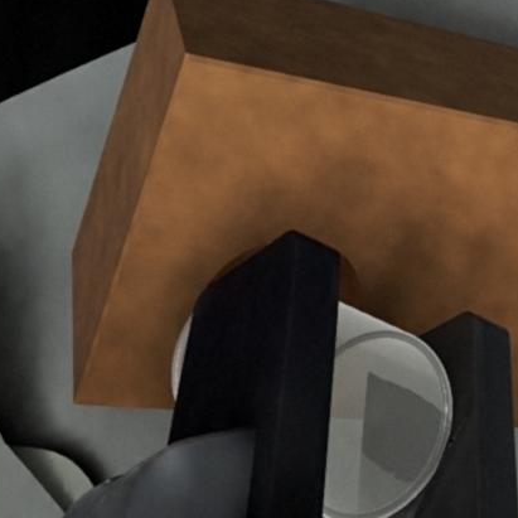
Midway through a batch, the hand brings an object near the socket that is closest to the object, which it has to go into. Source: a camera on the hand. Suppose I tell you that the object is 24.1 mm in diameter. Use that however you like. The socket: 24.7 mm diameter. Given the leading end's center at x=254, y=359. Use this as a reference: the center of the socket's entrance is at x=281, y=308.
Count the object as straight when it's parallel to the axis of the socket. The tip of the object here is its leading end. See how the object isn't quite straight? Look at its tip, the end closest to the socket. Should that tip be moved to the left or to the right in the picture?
Right
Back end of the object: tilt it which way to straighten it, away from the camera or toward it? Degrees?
Away from the camera, 20°
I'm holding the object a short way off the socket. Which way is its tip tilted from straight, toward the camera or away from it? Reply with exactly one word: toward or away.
away
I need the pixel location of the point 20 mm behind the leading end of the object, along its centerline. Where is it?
x=319, y=395
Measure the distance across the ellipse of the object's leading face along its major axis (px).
181
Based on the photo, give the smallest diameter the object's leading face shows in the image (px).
148
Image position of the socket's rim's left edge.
x=199, y=335
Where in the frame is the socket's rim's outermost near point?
x=264, y=243
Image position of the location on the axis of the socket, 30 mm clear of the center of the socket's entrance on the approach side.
x=325, y=456
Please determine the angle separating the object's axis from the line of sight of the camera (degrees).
28
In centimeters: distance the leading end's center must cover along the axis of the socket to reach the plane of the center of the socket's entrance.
0.8 cm
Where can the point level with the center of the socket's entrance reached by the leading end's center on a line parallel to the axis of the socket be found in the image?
x=244, y=322
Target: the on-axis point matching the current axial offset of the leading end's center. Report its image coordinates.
x=291, y=344
